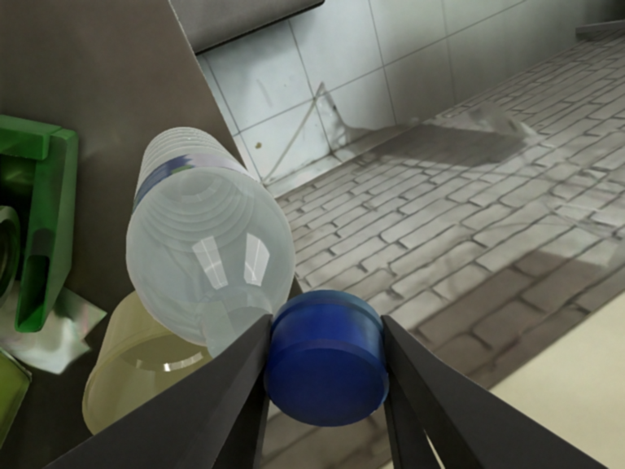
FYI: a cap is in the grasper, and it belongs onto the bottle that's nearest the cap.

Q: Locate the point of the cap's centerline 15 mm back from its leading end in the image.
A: [325, 374]

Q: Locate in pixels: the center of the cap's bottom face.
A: [327, 335]

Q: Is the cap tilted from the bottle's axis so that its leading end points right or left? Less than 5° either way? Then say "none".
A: right

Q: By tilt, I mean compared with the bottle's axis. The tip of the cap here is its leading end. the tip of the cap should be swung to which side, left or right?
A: left

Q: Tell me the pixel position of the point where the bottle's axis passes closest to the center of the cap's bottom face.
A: [260, 386]

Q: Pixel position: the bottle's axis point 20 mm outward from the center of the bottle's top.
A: [257, 376]

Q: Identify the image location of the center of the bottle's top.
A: [243, 337]

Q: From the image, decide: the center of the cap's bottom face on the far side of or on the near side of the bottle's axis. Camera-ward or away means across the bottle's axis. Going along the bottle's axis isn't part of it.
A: near side

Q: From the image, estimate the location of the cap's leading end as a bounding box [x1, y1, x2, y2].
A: [271, 289, 384, 374]

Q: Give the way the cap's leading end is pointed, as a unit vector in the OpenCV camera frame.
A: [0.06, -0.46, 0.88]

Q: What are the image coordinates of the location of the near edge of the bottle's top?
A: [229, 311]

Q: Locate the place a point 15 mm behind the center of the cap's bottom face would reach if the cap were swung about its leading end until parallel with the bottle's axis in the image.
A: [349, 369]

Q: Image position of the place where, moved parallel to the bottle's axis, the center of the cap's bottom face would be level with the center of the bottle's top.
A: [300, 295]
